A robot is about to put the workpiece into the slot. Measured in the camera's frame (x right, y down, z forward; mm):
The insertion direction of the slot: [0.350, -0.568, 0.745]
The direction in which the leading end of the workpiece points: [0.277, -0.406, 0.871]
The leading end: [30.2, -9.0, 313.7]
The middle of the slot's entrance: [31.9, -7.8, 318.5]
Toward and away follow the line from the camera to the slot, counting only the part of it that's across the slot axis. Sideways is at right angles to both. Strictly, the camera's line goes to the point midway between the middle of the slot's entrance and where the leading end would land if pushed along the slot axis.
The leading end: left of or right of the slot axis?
Left
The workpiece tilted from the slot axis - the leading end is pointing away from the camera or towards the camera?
Away
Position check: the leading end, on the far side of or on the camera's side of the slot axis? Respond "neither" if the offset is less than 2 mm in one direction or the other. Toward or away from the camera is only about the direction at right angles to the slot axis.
Camera's side
